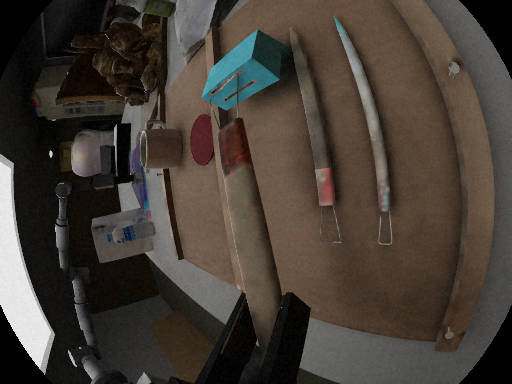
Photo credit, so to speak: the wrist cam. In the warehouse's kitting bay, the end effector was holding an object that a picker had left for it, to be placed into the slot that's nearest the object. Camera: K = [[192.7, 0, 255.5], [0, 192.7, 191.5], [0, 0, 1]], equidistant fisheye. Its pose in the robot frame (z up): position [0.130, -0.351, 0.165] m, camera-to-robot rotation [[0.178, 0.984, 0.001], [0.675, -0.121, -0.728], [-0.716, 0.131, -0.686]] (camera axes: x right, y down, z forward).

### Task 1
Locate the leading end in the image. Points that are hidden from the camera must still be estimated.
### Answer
[222, 86]

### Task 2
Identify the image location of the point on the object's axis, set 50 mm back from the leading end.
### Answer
[230, 129]

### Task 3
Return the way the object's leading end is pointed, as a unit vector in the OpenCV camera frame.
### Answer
[-0.21, -0.94, 0.27]

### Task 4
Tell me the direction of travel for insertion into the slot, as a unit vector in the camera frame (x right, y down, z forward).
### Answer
[0.11, -0.97, 0.19]

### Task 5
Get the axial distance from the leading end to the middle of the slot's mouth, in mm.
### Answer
7.1 mm

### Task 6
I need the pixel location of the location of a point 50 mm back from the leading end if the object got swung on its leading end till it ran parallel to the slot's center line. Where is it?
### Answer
[210, 133]

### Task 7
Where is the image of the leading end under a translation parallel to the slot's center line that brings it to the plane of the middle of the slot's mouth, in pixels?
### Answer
[224, 81]

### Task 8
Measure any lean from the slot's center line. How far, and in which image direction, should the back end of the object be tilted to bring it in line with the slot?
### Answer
16° to the left

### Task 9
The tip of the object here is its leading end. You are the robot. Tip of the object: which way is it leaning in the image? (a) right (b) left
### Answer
b

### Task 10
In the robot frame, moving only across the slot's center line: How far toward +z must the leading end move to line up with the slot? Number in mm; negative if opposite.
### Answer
-1.9

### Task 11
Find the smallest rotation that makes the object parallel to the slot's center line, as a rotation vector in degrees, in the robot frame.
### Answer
[5, -10, -15]

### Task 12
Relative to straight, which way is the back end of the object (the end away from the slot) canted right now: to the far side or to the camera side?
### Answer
Camera side

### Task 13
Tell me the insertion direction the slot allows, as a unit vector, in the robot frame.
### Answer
[-0.94, 0.05, -0.34]

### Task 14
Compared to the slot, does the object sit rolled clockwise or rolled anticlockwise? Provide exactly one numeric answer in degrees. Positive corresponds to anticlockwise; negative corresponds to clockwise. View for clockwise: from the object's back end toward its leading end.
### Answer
-2

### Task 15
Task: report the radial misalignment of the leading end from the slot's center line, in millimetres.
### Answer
3.3 mm
